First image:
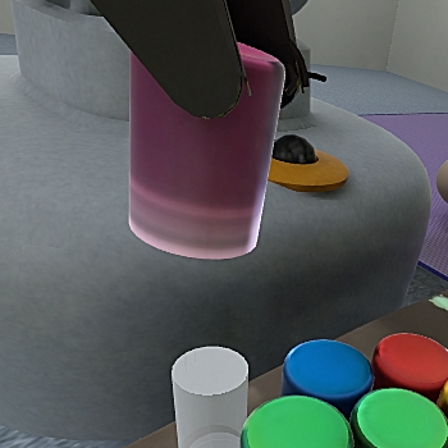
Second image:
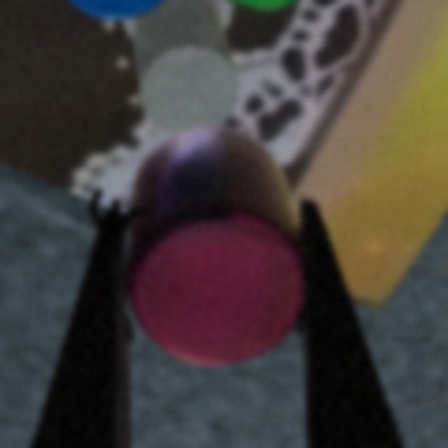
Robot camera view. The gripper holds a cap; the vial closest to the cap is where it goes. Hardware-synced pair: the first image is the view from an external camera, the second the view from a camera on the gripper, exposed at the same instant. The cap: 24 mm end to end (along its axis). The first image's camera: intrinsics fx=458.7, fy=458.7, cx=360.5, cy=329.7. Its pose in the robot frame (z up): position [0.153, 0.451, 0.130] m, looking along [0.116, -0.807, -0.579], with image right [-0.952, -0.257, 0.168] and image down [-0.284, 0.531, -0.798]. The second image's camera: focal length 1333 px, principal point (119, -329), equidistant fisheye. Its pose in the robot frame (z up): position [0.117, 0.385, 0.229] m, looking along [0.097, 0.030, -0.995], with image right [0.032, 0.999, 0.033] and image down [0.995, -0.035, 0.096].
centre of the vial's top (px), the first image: (211, 369)
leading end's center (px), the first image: (196, 230)
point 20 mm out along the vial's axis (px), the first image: (208, 267)
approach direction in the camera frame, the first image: [-0.17, 0.80, 0.58]
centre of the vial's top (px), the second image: (190, 91)
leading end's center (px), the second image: (209, 198)
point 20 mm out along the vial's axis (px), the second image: (205, 162)
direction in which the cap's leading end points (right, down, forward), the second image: [0.03, 0.00, 1.00]
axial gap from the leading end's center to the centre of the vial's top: 25.4 mm
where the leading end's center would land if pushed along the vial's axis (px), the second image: (190, 104)
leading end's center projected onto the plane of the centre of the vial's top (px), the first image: (202, 366)
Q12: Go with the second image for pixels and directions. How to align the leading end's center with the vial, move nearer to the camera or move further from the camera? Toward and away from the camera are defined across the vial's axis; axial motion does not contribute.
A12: nearer
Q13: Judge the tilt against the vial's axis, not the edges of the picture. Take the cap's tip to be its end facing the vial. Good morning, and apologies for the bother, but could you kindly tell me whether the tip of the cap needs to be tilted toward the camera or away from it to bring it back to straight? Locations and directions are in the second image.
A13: Toward
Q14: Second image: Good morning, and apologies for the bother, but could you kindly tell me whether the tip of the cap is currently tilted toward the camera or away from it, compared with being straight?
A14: Away
